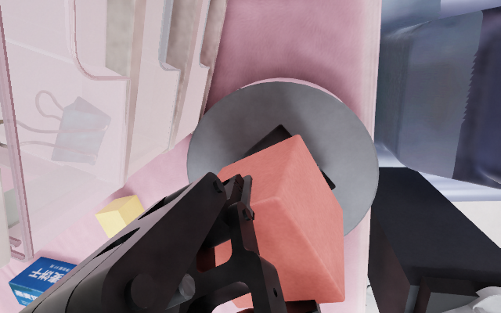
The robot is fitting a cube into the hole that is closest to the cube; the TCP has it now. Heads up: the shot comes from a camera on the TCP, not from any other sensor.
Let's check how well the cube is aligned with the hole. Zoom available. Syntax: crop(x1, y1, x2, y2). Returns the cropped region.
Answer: crop(190, 70, 410, 290)
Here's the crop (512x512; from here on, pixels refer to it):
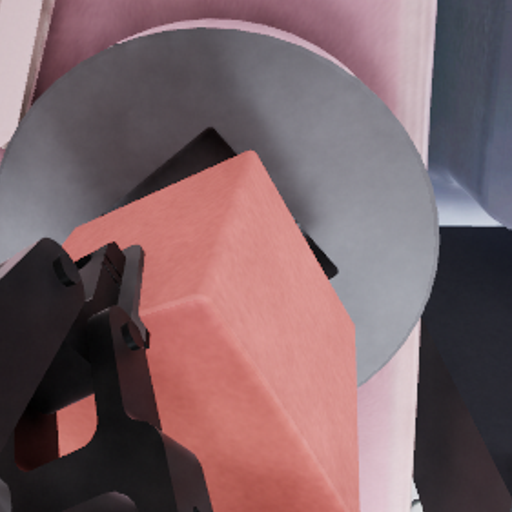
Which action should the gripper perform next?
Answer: Swing the cube's tail end 6 degrees right and 8 degrees closer to the camera, pivoting on its leading end. Roll it 11 degrees counterclockwise, as seen from its tail end. Shift the cube 4.4 mm left and 9.9 mm farther from the camera. Then push it straight in.
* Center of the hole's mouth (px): (198, 257)
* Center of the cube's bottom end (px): (208, 275)
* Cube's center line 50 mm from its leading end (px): (169, 387)
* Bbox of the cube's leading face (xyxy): [72, 145, 356, 372]
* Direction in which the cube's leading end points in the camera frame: [0.30, -0.47, 0.83]
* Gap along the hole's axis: 30.1 mm
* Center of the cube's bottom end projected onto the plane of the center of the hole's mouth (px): (213, 236)
